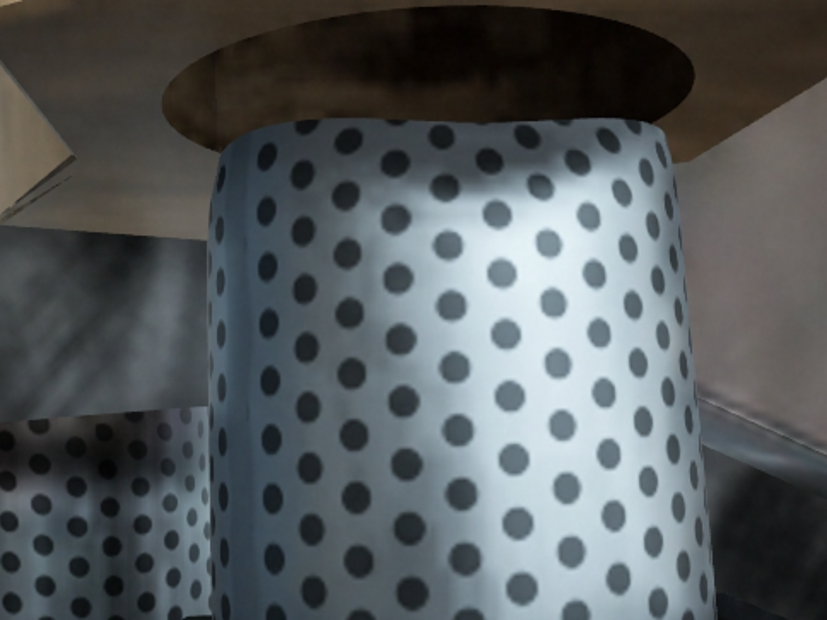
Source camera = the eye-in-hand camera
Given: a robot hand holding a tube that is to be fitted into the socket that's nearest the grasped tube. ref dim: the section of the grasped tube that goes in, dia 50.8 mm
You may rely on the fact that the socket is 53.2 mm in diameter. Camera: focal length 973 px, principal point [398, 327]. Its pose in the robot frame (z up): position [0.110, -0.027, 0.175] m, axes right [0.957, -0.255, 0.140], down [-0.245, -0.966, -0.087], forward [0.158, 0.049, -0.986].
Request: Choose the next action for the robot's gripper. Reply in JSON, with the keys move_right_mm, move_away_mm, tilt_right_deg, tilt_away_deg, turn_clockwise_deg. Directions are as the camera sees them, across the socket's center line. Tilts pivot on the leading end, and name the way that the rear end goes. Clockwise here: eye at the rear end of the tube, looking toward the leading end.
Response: {"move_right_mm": -0.9, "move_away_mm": -6.8, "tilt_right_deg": 0, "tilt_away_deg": 2, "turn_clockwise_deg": 0}

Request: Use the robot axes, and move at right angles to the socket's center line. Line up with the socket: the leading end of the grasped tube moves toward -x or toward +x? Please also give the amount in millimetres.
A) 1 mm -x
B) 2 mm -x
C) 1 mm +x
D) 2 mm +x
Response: B

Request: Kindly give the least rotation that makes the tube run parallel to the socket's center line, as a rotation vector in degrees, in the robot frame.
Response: [2, 0, 0]

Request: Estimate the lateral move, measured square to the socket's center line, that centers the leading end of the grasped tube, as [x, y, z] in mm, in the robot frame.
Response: [-2.1, 0.4, 6.5]

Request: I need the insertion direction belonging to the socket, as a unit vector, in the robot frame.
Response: [0.21, 0.98, 0.00]

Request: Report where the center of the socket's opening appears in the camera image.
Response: [426, 111]

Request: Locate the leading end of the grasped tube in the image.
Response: [437, 170]

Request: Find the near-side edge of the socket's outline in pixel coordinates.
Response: [419, 6]

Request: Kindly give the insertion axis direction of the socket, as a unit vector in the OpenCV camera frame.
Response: [-0.04, -1.00, 0.08]

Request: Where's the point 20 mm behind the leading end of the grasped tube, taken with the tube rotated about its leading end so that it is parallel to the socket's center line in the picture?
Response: [446, 352]

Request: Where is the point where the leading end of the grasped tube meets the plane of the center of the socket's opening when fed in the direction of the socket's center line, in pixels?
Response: [435, 130]

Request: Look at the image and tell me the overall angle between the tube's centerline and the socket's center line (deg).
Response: 2
